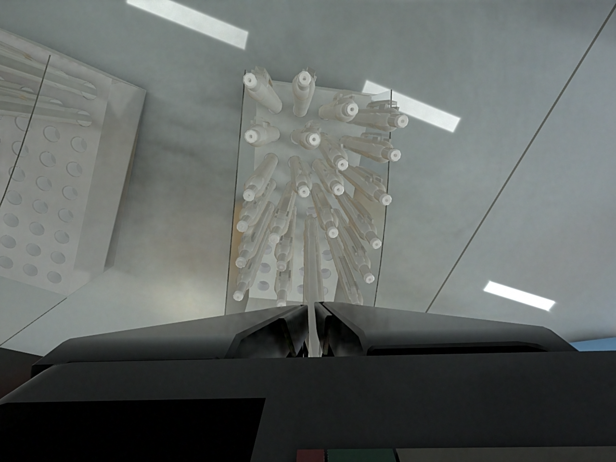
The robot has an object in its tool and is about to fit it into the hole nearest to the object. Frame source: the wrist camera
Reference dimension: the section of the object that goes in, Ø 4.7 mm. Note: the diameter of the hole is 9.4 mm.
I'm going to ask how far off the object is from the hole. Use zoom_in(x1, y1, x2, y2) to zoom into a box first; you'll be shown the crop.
zoom_in(260, 170, 360, 270)
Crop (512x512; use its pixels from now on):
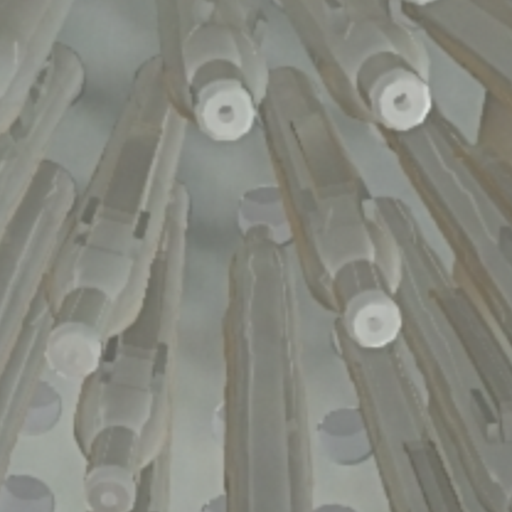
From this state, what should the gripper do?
Shift the object 2 mm towards the camera. Then push it straight in.
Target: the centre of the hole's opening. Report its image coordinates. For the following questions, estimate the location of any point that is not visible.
(269, 217)
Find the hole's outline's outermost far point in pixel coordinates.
(272, 247)
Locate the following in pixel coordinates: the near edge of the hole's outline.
(266, 187)
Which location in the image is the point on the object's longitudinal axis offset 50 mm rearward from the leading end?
(265, 378)
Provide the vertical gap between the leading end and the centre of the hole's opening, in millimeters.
2 mm
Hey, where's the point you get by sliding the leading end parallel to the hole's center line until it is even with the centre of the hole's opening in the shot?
(260, 229)
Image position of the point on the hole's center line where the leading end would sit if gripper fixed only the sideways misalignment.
(270, 222)
